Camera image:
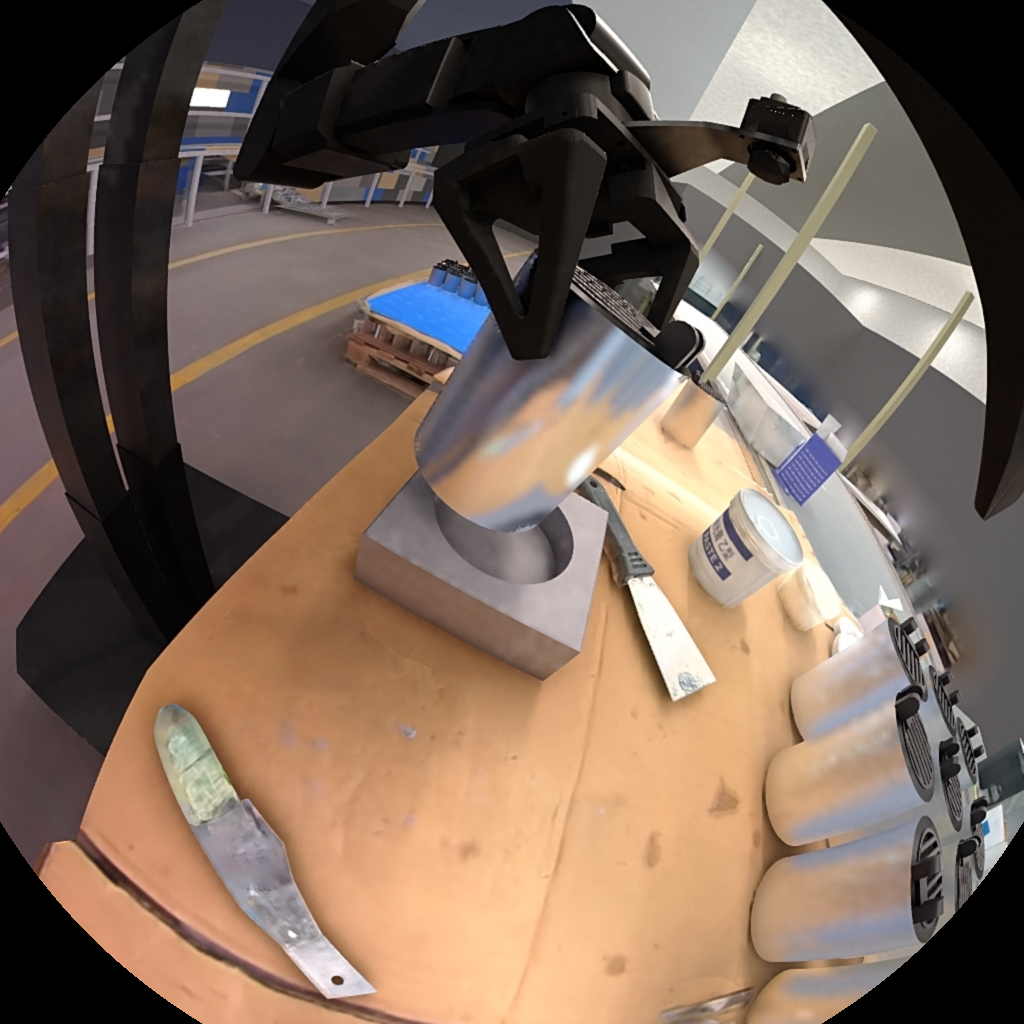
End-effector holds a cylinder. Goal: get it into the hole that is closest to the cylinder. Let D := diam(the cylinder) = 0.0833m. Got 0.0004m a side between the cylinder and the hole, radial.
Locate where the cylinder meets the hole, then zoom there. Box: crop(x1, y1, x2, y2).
crop(230, 140, 810, 720)
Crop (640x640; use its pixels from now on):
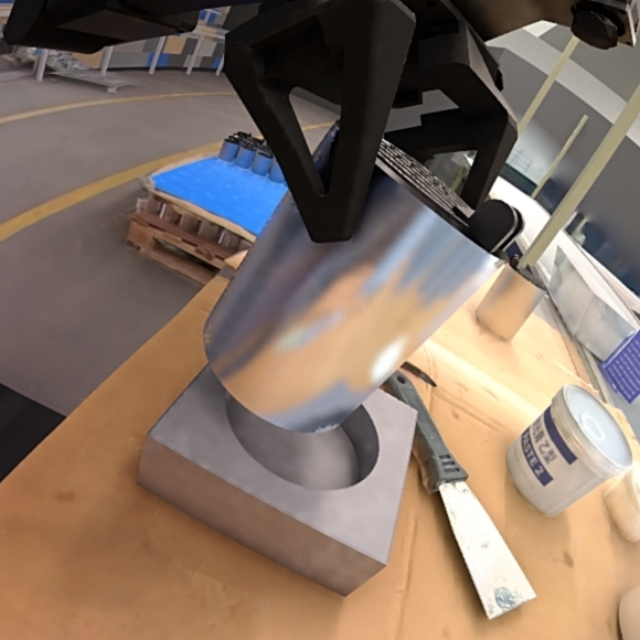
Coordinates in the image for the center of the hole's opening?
(306, 418)
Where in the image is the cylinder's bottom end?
(281, 361)
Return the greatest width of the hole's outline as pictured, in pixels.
167
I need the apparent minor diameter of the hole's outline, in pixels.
112
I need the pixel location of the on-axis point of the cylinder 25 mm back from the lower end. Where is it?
(308, 327)
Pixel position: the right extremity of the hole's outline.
(378, 458)
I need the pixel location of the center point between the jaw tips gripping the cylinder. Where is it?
(397, 254)
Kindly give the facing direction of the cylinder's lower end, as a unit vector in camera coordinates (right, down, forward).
[-0.54, 0.57, 0.62]
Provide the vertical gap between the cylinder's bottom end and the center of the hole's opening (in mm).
18.6
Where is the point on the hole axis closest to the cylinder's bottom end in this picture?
(321, 394)
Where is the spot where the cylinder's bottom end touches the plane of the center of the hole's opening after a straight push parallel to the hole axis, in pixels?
(268, 387)
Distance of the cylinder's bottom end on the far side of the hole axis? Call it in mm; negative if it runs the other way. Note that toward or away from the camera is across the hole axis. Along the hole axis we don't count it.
6.9
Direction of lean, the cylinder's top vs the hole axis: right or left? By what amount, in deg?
9° right
